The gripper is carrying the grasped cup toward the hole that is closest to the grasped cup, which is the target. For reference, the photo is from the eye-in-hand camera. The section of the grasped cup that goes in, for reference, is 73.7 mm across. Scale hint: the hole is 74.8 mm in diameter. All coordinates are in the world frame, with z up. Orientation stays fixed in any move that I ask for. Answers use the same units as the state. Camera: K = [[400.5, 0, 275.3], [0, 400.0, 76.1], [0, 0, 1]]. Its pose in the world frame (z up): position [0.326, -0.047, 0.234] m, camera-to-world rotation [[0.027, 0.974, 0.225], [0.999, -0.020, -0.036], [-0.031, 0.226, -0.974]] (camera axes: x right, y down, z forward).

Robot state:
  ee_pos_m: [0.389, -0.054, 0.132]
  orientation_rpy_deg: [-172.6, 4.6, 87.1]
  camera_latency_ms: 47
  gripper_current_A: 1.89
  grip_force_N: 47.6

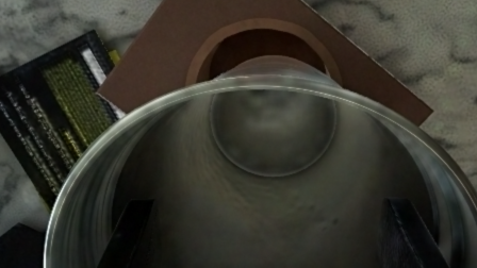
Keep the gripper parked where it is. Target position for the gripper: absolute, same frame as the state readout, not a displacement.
[0.389, -0.054, 0.132]

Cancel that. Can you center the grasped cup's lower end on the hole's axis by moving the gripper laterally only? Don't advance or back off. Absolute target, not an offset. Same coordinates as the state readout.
[0.382, -0.060, 0.132]
